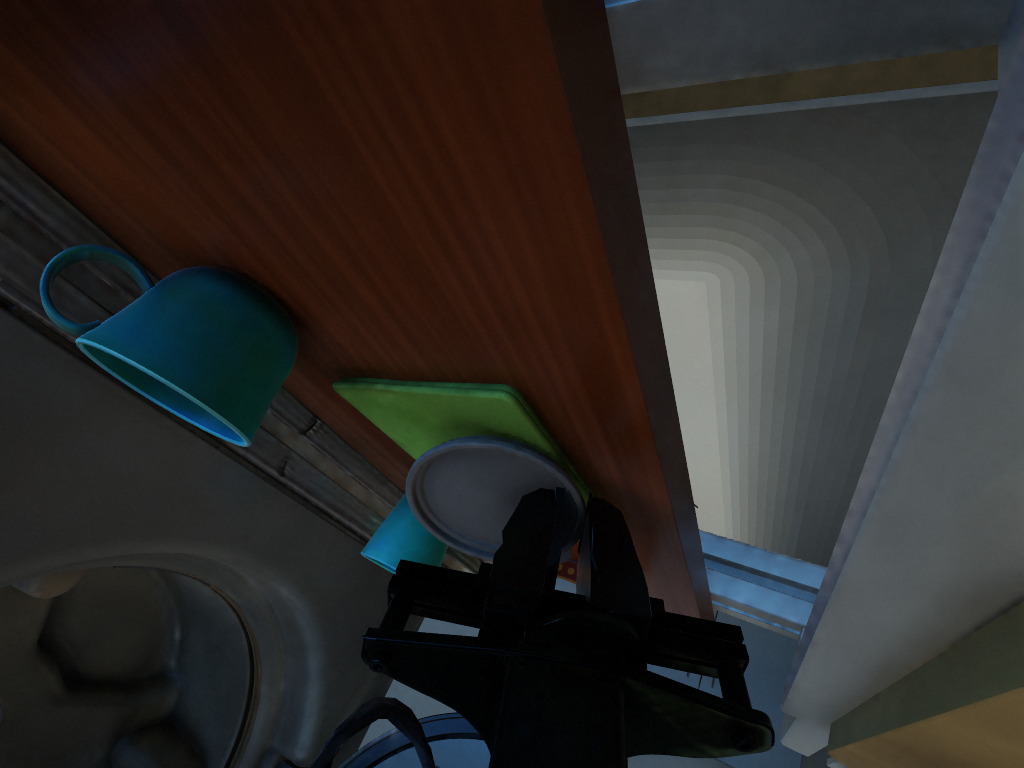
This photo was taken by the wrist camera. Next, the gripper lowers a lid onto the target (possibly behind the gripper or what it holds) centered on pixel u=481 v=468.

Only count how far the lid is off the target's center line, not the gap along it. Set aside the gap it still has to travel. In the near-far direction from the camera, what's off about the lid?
It's too near the camera.
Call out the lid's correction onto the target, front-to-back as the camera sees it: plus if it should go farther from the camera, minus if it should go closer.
+24 mm
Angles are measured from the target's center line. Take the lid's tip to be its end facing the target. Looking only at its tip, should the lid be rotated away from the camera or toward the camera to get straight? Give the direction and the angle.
Toward the camera, 24.6°
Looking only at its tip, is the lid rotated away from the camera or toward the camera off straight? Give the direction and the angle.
Away from the camera, 24.6°
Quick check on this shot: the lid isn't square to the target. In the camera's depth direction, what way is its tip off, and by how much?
Away from the camera, 24.6°
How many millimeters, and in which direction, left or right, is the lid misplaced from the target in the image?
10 mm, right
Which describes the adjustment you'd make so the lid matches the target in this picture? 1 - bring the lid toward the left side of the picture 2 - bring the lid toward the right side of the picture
1
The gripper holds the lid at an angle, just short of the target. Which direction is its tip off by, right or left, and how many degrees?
Left, 7.9 degrees
